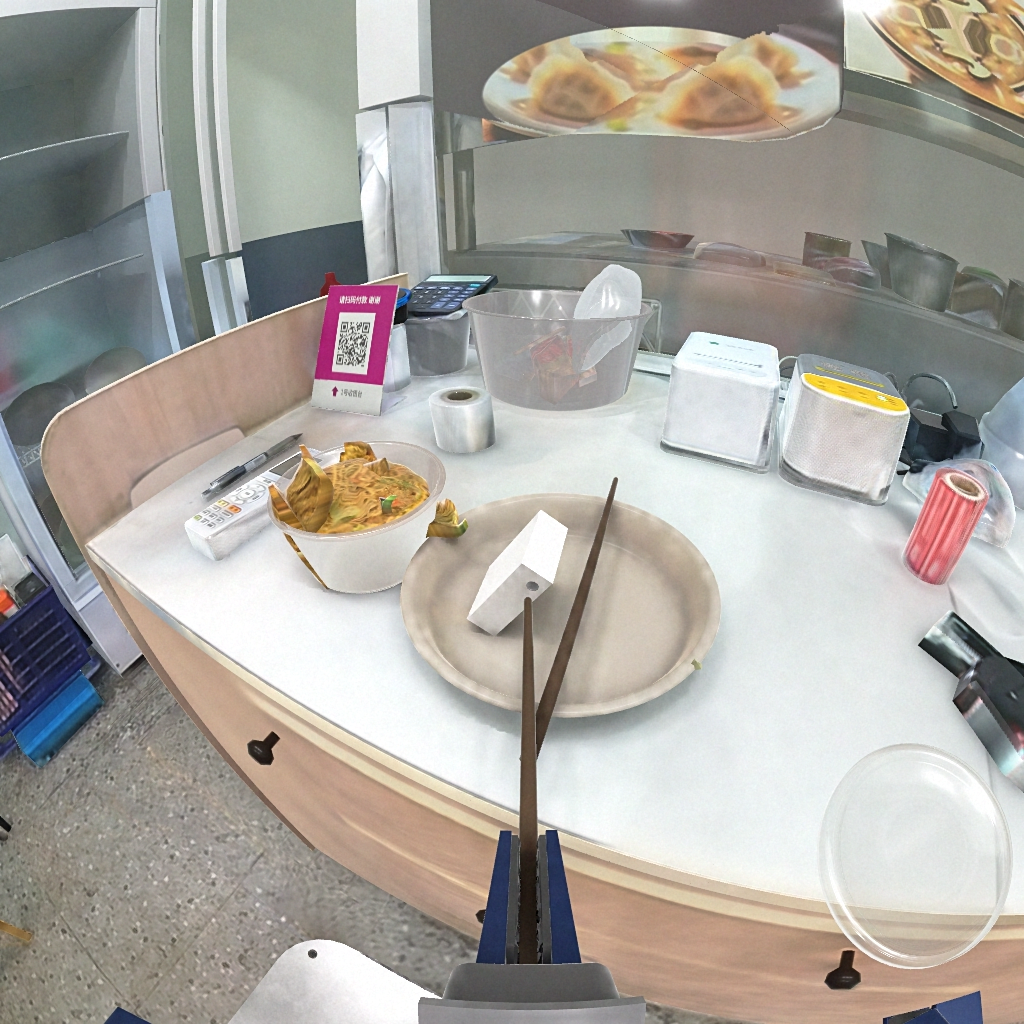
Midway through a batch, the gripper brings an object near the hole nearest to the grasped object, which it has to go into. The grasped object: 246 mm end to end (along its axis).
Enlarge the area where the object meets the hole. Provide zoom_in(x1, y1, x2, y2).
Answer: zoom_in(460, 550, 560, 650)
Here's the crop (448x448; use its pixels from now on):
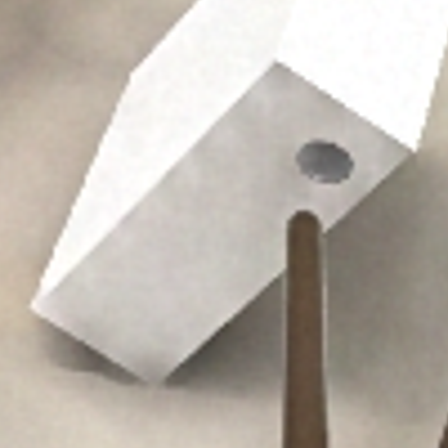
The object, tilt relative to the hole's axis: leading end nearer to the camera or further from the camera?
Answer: Further
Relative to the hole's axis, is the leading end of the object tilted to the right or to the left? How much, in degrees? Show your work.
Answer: Leading end at [304, 216]
30 mm back along its center line: [305, 413]
If it were straight, that would be at [240, 409]
The difference has a component of 62.3 px to the right
At about 9.54 px/mm, that's 62.3 / 9.54 = 6.5 mm
Its tail end leans asin(6.5 / 30) = 13° that way, so its leading end points to the left
So: Left, 13°
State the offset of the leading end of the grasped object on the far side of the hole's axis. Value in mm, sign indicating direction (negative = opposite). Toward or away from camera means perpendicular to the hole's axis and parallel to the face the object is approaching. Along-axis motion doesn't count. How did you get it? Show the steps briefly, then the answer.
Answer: Leading end at [304, 216], hole at [324, 162]
Gap along the axis ≈ 12.6 mm
Pushed straight in, it lands at [327, 144]
Its miss has a component of 18.5 px nearer to the camera
Scale that way ≈ 6.04 px/mm
Offset = 18.5 / 6.04 = 3.1 mm
So: -3.1
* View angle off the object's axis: 44°
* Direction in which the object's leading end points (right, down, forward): [0.02, -0.56, 0.83]
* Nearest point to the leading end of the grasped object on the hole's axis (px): [301, 235]
